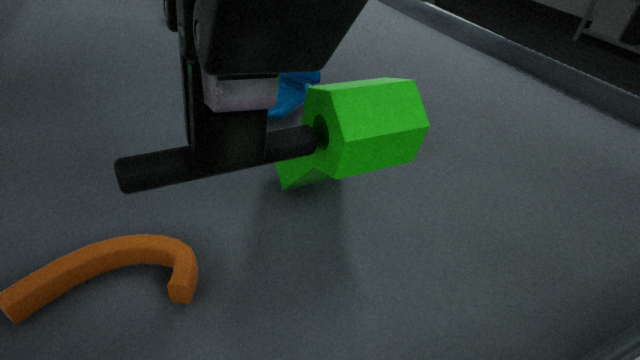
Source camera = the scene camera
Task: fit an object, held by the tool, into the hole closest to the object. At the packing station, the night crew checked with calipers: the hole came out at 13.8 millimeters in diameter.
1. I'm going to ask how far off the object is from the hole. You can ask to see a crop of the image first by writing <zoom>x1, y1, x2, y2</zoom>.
<zoom>240, 90, 340, 190</zoom>
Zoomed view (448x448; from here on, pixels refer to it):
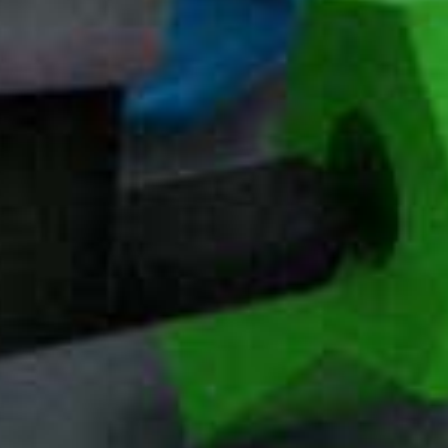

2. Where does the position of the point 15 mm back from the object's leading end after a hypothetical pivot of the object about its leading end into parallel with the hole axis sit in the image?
[158, 247]

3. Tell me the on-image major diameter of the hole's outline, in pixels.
165 px

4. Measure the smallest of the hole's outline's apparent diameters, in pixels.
69 px

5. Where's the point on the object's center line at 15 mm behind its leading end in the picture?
[159, 250]

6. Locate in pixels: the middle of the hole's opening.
[361, 190]

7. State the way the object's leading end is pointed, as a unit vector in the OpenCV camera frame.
[0.89, -0.22, 0.40]

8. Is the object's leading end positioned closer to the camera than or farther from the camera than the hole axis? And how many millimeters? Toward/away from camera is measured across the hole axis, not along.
Farther, 1.4 mm

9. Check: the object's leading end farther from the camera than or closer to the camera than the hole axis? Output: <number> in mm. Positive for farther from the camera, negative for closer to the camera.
1.4

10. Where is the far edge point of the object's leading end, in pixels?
[297, 222]

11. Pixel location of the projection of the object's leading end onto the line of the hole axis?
[326, 196]

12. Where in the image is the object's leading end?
[323, 218]

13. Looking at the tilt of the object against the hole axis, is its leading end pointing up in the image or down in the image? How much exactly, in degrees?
Up, 1.0 deg

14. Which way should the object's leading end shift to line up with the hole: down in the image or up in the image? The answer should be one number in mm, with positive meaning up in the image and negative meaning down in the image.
1.8

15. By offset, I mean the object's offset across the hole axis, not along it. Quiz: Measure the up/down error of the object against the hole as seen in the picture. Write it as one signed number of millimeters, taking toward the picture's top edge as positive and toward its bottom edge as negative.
-1.8 mm

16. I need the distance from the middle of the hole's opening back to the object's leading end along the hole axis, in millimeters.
3.3 mm

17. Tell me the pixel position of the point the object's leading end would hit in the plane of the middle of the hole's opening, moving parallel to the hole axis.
[358, 211]
